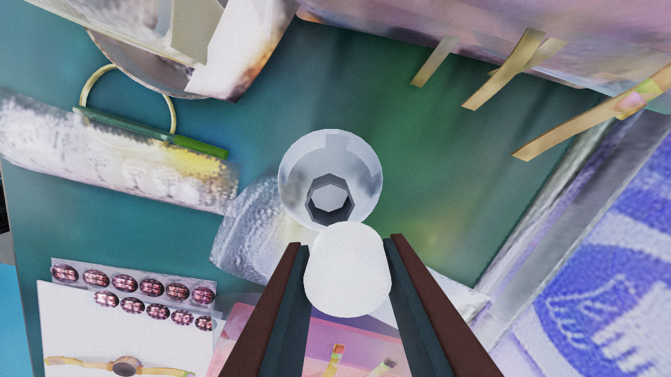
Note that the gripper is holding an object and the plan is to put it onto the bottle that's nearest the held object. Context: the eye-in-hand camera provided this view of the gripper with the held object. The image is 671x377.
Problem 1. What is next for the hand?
Swing the object's back end 5.3° to the right and 5.2° toward the viewer, pivoting on its leading end. Move the object 4.5 mm to the left and 12.6 mm toward the viewer. Then push it straight on.
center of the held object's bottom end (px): x=347, y=250
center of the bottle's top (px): x=330, y=205
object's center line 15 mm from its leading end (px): x=349, y=283
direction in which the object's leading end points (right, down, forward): [0.02, -0.41, 0.91]
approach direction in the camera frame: [-0.06, -0.31, 0.95]
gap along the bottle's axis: 18.8 mm
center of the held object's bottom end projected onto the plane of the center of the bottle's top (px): x=343, y=227
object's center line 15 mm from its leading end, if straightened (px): x=353, y=279
